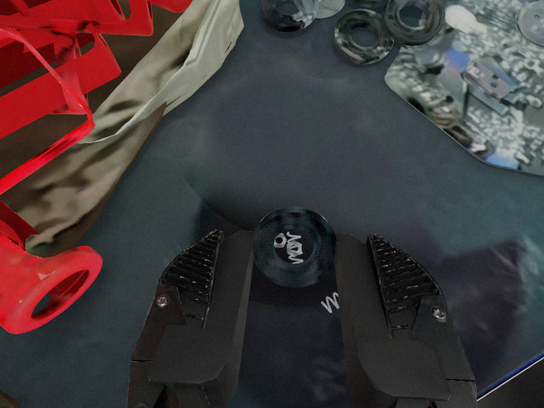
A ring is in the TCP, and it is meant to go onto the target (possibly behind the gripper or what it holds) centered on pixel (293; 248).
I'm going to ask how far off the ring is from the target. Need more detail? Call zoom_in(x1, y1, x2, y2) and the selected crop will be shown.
zoom_in(240, 170, 380, 310)
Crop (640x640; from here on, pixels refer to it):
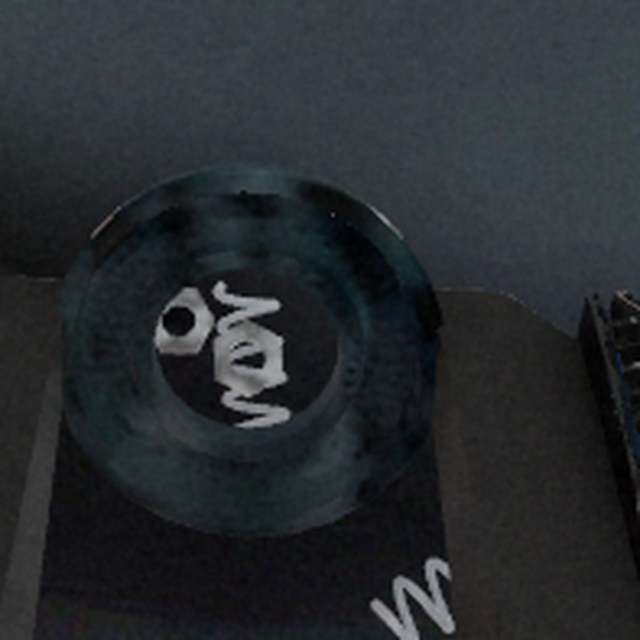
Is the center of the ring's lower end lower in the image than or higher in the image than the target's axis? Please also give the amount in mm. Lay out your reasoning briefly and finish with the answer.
Lower end at [246, 342], target at [246, 357]
Gap along the axis ≈ 15.1 mm
Pushed straight on, it lands at [243, 355]
Its miss has a component of 2.0 px toward the top of the picture
Scale that way ≈ 7.37 px/mm
Offset = 2.0 / 7.37 = 0.3 mm
Answer: higher, 0.3 mm
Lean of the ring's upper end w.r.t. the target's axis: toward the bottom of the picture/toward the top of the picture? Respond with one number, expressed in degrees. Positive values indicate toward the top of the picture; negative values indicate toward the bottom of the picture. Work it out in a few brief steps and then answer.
Lower end at [246, 342]
10 mm back along its center line: [245, 374]
If it were straight, that would be at [249, 333]
The difference has a component of 39.7 px toward the bottom of the picture
At about 8.51 px/mm, that's 39.7 / 8.51 = 4.7 mm
Its upper end leans asin(4.7 / 10) = 28° that way, so its lower end points toward the top of the picture
Answer: -28
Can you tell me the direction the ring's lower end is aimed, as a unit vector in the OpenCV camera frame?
[0.09, -0.23, 0.97]
